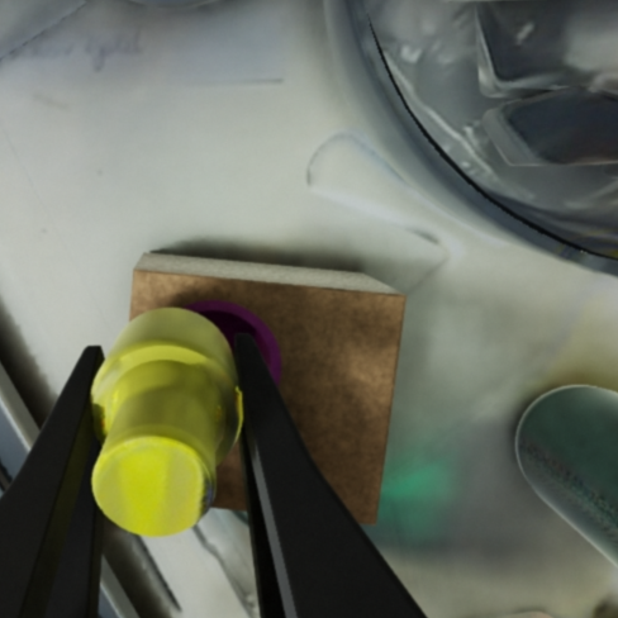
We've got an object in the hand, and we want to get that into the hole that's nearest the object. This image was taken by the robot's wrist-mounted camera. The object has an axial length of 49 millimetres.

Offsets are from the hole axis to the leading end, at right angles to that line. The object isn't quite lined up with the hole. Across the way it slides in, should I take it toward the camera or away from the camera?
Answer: away
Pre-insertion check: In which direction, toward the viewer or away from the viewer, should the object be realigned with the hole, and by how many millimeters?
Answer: Away from the viewer, 5.4 mm
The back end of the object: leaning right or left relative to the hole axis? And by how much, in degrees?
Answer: Left, 1.5°
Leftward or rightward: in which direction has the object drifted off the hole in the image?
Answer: Leftward
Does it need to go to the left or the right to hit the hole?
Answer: right
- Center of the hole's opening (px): (213, 367)
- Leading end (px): (172, 369)
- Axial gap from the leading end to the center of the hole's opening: 1.53 cm
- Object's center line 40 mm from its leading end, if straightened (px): (165, 460)
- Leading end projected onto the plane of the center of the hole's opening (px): (173, 348)
